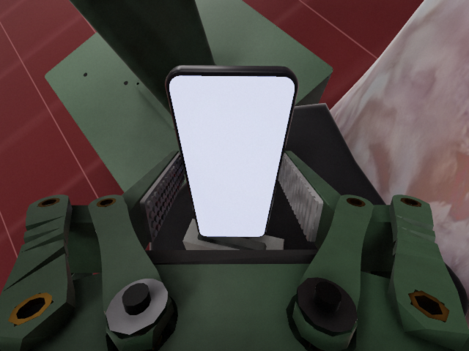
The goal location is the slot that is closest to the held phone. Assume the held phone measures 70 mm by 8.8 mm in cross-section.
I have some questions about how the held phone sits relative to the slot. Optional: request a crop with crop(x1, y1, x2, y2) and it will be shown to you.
crop(110, 60, 360, 310)
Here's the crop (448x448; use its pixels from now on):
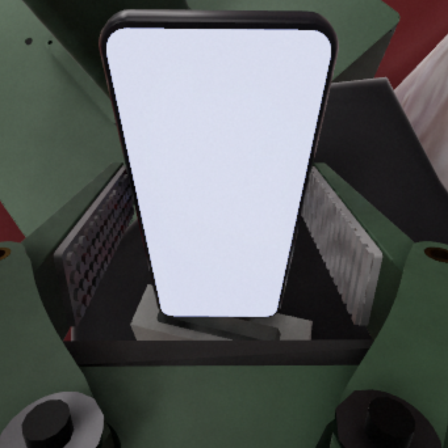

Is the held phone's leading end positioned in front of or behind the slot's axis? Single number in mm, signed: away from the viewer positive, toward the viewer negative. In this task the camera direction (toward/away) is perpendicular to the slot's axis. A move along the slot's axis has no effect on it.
4.1

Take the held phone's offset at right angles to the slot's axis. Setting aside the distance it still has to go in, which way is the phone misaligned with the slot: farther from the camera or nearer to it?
Farther

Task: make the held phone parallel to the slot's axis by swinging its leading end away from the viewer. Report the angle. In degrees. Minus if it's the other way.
3

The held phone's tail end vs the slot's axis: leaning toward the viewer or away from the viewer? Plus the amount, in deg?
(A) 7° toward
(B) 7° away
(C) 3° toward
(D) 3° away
D

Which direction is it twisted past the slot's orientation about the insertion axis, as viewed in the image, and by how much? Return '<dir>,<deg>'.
counterclockwise,13
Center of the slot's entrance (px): [217, 324]
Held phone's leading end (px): [219, 312]
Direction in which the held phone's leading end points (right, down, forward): [-0.01, 0.72, 0.70]
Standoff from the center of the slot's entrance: 8.3 mm
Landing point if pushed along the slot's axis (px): [219, 318]
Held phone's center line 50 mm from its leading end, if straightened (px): [218, 264]
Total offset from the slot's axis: 4.1 mm
